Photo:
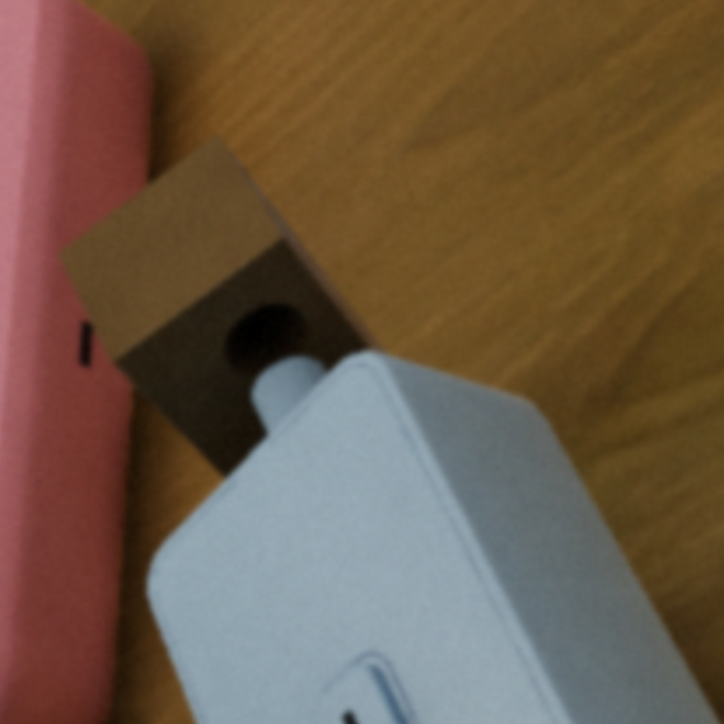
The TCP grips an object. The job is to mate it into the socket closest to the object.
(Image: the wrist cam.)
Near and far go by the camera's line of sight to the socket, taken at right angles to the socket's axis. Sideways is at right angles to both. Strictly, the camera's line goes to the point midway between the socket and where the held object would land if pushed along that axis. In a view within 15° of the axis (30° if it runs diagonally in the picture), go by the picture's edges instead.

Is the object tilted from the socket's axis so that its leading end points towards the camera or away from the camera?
towards
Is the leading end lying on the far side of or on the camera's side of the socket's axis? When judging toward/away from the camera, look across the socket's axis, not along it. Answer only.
far side
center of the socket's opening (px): (266, 340)
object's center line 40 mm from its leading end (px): (418, 656)
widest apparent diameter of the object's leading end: 79 px
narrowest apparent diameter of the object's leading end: 46 px
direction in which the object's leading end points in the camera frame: [-0.35, -0.77, 0.53]
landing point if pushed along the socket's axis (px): (278, 365)
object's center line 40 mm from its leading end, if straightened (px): (422, 611)
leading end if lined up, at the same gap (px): (275, 355)
